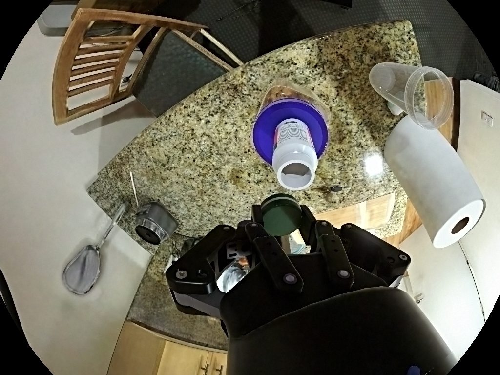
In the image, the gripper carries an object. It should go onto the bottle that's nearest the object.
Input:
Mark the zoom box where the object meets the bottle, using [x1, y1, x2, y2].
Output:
[220, 140, 350, 270]
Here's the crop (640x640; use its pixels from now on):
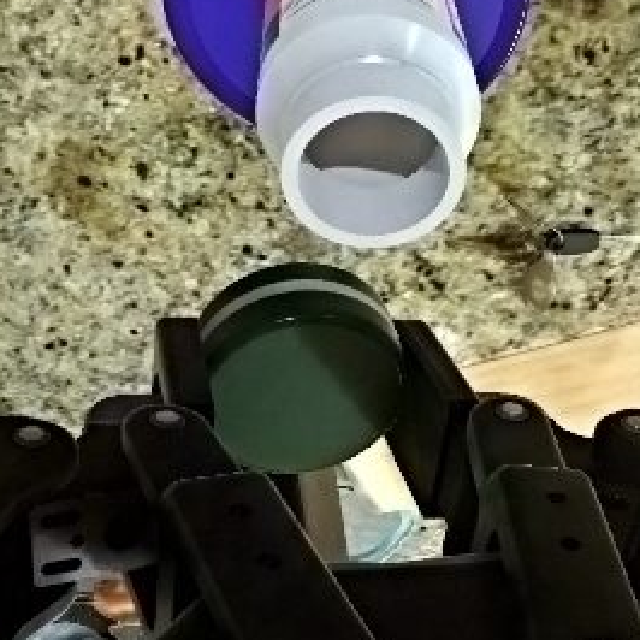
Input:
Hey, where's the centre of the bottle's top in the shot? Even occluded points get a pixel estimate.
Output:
(373, 176)
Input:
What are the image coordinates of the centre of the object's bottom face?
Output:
(292, 348)
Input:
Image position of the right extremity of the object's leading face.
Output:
(392, 337)
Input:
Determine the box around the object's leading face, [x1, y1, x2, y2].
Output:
[189, 262, 392, 422]
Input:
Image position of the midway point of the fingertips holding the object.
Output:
(287, 362)
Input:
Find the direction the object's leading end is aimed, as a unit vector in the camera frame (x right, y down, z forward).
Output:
[0.00, -0.53, 0.85]
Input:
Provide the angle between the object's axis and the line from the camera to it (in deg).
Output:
40°
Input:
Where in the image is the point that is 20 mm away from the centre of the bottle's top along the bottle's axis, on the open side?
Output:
(378, 240)
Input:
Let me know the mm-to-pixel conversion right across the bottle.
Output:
4.9
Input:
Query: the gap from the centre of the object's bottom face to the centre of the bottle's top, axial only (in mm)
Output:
33 mm
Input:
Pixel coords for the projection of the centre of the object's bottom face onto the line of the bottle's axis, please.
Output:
(380, 288)
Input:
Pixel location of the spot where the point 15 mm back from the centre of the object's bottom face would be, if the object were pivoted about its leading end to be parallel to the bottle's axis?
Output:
(288, 410)
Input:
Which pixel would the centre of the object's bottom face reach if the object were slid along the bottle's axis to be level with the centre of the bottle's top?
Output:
(297, 235)
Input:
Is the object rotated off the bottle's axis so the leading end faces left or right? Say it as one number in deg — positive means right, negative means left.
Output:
-10
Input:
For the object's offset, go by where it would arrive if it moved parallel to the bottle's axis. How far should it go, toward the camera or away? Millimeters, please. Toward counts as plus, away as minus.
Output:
+15 mm
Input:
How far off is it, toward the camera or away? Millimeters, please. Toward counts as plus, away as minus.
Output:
-15 mm
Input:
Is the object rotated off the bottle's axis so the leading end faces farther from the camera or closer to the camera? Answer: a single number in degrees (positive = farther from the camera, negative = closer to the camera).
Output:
7
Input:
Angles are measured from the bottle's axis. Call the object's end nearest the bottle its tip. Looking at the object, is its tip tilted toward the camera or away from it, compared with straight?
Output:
away
